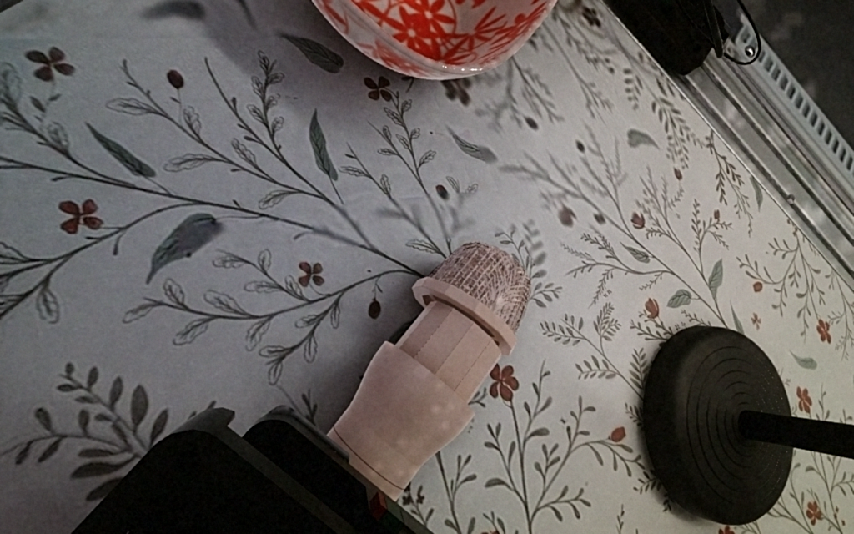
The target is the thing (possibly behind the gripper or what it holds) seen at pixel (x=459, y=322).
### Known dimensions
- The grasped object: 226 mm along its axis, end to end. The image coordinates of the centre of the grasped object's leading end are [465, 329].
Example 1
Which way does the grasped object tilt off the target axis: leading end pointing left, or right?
Right

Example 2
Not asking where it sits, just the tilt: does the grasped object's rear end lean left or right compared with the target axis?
Left
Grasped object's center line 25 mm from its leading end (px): [428, 377]

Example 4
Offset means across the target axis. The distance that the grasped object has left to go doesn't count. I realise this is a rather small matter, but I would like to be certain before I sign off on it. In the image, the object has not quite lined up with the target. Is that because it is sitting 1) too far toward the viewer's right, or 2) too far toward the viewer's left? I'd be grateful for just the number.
1
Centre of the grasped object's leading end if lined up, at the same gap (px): [456, 326]

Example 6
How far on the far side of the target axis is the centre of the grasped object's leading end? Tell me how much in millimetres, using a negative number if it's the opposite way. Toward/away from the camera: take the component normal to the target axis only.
-5
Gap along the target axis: 3 mm

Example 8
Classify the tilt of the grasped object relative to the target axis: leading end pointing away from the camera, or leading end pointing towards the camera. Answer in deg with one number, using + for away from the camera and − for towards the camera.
0
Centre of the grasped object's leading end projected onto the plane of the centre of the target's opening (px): [468, 324]
